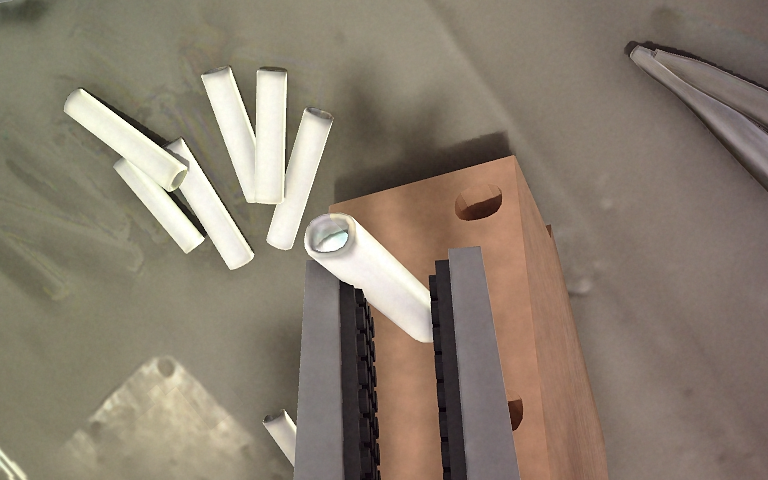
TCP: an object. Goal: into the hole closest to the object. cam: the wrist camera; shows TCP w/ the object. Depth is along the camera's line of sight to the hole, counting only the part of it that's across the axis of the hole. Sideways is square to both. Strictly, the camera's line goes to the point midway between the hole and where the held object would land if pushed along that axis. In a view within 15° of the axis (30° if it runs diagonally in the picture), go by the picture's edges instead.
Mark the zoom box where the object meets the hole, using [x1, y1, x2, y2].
[320, 120, 630, 430]
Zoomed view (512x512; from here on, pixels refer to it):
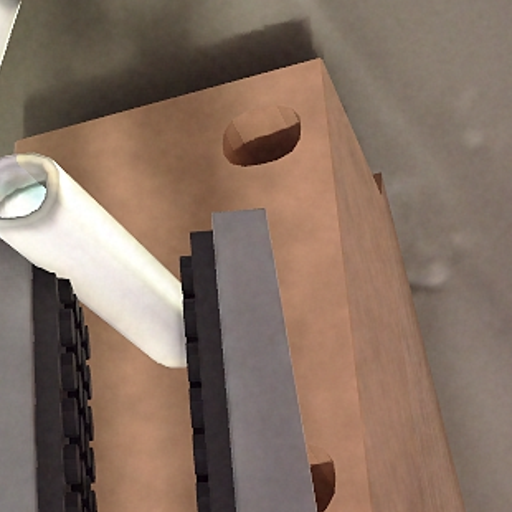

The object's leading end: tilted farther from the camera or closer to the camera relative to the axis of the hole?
farther

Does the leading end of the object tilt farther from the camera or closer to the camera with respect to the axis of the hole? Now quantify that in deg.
farther, 13.2 degrees

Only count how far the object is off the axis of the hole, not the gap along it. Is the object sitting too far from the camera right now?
Yes

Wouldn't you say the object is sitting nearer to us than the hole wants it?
No
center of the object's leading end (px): [185, 338]
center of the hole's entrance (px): [288, 483]
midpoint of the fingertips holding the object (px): [131, 302]
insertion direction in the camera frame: [0.38, 0.58, 0.72]
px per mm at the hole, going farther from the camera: 7.9
